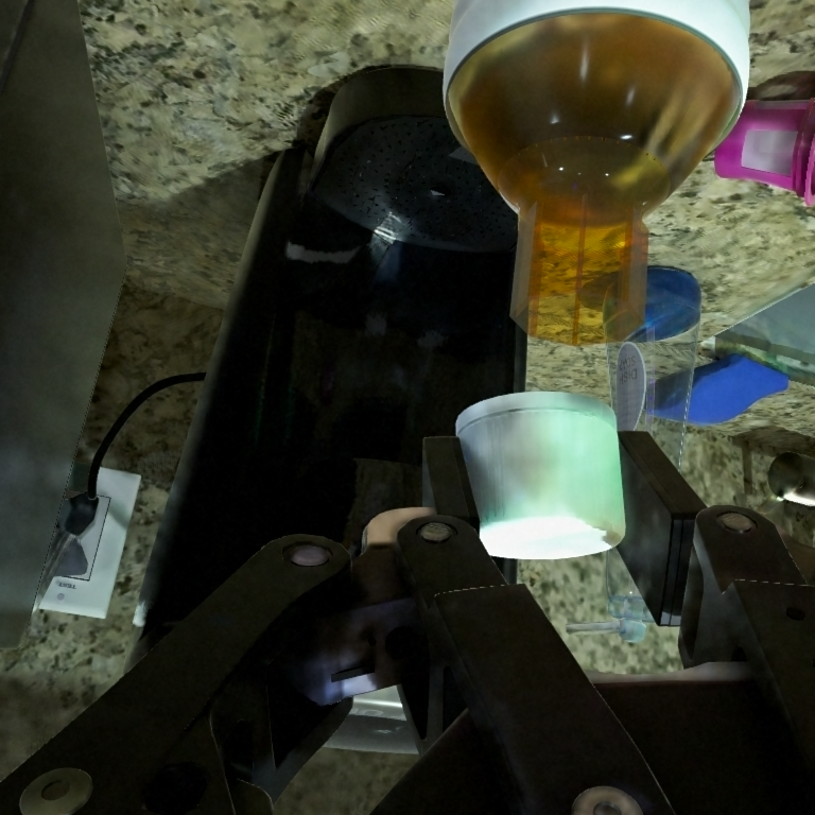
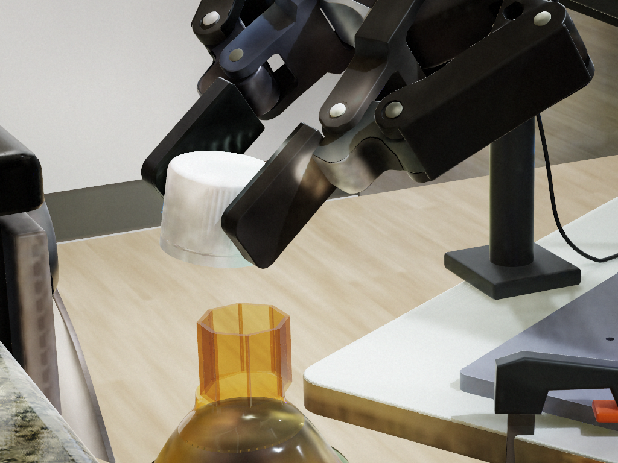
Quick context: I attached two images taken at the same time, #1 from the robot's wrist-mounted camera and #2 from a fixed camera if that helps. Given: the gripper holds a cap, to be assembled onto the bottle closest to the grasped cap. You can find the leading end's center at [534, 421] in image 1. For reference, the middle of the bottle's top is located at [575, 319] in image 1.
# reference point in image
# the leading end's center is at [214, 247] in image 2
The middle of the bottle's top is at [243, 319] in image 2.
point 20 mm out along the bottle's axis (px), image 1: [568, 412]
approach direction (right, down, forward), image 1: [0.13, -0.94, 0.31]
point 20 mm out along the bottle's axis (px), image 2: [240, 253]
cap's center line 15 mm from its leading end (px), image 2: [219, 198]
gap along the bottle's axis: 21 mm
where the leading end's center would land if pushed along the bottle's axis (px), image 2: [218, 317]
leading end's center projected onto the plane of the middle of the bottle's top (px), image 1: [543, 325]
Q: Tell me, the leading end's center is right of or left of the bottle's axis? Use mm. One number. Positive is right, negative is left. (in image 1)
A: -7
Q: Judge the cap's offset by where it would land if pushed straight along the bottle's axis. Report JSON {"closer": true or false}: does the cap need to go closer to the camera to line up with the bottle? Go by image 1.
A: {"closer": true}
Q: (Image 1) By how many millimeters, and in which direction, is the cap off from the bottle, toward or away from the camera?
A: 3 mm away from the camera
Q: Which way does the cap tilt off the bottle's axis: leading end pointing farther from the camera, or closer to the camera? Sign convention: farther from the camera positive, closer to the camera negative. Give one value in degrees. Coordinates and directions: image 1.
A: 3.9
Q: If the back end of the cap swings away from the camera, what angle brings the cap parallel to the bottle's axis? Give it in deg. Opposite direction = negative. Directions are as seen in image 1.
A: 3.9
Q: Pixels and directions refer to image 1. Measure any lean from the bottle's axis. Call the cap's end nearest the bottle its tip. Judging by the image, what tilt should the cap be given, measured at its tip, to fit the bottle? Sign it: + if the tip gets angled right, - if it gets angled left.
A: 6.9°
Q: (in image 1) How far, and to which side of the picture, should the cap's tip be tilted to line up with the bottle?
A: 6.9° to the right
